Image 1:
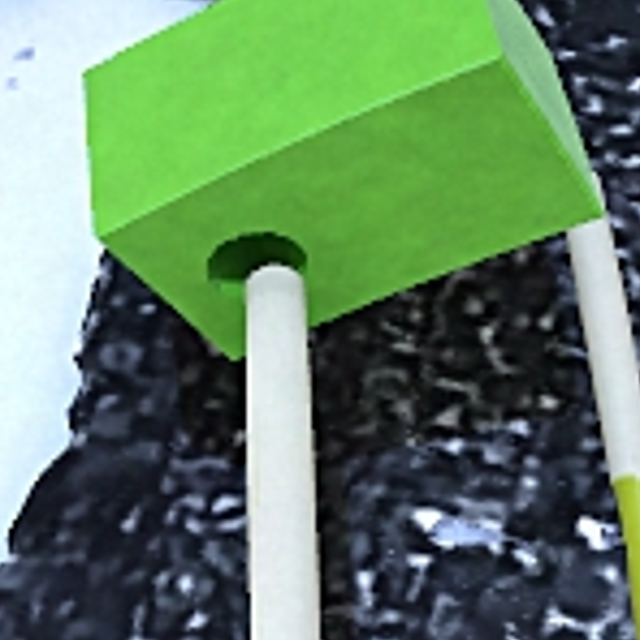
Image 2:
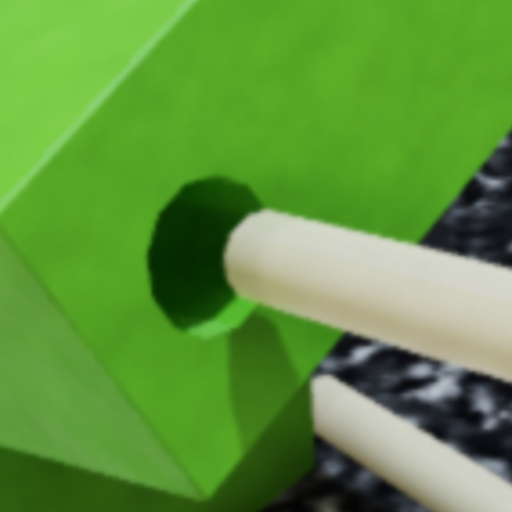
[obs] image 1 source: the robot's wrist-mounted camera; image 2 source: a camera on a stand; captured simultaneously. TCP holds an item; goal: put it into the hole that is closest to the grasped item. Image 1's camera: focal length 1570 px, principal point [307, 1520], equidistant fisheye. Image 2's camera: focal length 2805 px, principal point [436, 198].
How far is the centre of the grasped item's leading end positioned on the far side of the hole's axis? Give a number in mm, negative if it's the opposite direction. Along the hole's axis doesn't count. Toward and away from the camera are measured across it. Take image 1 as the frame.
0
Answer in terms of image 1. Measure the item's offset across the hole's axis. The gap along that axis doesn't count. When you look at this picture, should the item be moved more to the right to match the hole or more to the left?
left
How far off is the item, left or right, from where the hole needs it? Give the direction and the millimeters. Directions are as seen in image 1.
2 mm right
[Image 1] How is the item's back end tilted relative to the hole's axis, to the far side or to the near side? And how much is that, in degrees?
far side, 2°
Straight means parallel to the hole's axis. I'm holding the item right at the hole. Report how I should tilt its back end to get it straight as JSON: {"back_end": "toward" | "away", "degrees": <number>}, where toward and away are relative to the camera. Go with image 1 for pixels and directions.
{"back_end": "toward", "degrees": 2}
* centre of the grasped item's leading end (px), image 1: [274, 277]
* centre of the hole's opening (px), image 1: [256, 266]
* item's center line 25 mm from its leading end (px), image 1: [279, 418]
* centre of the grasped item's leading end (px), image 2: [251, 253]
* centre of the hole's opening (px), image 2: [212, 256]
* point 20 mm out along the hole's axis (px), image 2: [380, 285]
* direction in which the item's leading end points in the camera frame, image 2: [-0.63, -0.15, 0.77]
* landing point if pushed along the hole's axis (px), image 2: [231, 249]
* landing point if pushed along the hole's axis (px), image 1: [272, 265]
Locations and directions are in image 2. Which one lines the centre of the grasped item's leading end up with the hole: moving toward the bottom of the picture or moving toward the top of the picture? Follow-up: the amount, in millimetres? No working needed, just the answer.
down, 1 mm
